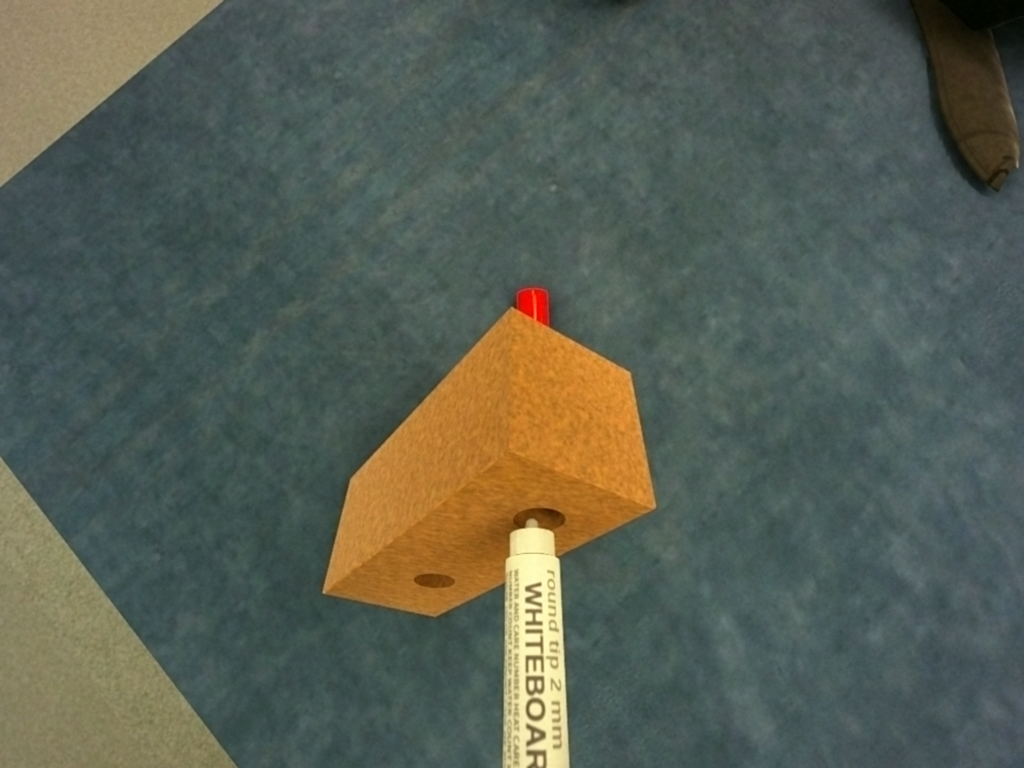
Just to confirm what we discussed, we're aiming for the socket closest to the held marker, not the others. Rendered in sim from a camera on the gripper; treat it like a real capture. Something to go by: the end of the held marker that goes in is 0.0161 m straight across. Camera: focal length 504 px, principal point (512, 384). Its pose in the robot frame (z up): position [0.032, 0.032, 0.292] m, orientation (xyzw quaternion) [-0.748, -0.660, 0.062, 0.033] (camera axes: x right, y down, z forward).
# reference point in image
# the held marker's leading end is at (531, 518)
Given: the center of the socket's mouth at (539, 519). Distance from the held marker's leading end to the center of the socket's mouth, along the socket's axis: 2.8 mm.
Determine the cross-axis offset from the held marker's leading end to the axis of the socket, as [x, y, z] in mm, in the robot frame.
[3.8, 2.0, -5.6]

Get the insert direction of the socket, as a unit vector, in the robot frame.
[-0.83, 0.09, -0.55]

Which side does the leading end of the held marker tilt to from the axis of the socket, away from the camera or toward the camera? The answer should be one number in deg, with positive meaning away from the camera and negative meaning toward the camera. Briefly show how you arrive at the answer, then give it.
Leading end at (531, 518)
50 mm back along its center line: (535, 707)
If it were straight, that would be at (534, 705)
The difference has a component of 3.7 px away from the camera
At about 0.65 px/mm, that's 3.7 / 0.65 = 5.7 mm
Its tail end leans asin(5.7 / 50) = 7° that way, so its leading end points toward the camera
Final answer: -7

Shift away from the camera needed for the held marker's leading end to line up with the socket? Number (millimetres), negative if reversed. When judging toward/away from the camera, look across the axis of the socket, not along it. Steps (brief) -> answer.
Leading end at (531, 518), socket at (539, 519)
Gap along the axis ≈ 2.8 mm
Pushed straight in, it lands at (531, 510)
Its miss has a component of 9.3 px toward the camera
Scale that way ≈ 1.4 px/mm
Offset = 9.3 / 1.4 = 6.6 mm
Final answer: 6.6

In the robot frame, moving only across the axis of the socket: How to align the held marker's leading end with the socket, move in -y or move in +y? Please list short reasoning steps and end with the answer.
Move right ≈ 2.4 mm, along [0.11, 0.99, -0.01]
Move away from the camera ≈ 6.6 mm, along [0.54, -0.06, -0.84]
y: 2.4 × 0.99 + 6.6 × -0.06 = 2.0 mm
Final answer: +y
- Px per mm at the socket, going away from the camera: 1.4
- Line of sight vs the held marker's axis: 71 degrees
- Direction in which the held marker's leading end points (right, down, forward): [0.00, -0.83, 0.56]
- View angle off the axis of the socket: 64 degrees
